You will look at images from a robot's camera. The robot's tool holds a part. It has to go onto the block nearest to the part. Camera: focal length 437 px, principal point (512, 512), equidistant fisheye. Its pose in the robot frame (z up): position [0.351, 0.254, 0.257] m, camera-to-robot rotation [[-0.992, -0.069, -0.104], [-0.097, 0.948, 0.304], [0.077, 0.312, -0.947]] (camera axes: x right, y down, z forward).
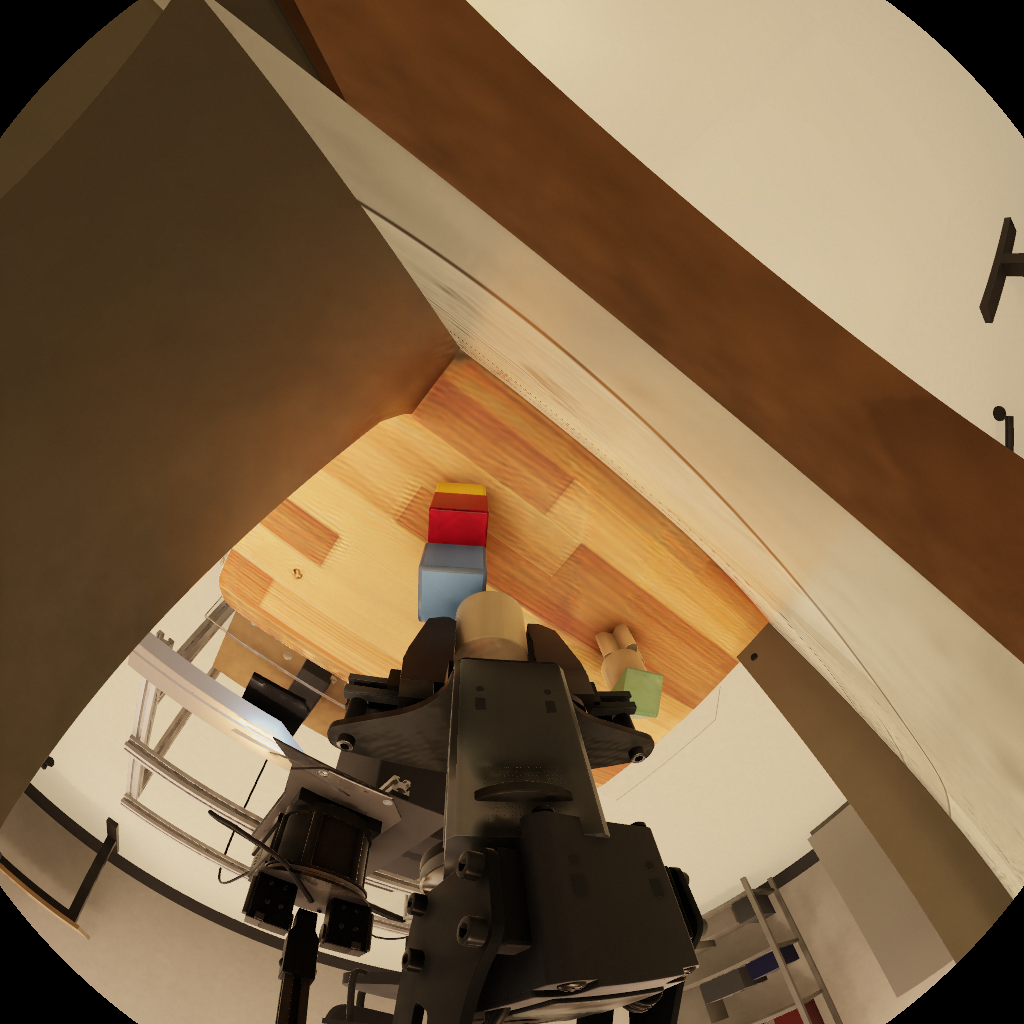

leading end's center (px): (489, 617)
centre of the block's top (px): (451, 598)
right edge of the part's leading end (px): (523, 617)
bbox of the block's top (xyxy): [417, 566, 487, 627]
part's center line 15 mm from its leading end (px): (490, 640)
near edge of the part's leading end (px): (490, 590)
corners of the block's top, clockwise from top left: (418, 566), (487, 571), (482, 627), (417, 623)
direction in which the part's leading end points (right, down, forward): [-0.06, -0.44, 0.90]
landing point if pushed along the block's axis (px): (489, 607)
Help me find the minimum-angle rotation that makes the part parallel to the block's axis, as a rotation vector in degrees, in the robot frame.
[8, 0, 0]
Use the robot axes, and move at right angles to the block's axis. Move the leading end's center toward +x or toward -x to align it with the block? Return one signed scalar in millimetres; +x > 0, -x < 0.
17.1
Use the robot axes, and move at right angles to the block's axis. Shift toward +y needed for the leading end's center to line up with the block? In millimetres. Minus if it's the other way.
-3.7
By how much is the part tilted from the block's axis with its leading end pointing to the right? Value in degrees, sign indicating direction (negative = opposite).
1
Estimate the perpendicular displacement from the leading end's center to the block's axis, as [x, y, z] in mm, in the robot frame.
[17.1, -3.7, 0.0]
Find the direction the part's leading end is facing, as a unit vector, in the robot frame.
[-0.01, -0.13, -0.99]
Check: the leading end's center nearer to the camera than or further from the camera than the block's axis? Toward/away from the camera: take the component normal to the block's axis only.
further
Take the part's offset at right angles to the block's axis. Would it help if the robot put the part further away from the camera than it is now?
No
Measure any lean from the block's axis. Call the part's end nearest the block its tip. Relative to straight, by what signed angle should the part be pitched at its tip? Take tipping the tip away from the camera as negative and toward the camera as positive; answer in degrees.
-8°
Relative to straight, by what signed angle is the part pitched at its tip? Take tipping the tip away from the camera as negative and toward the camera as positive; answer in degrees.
+8°
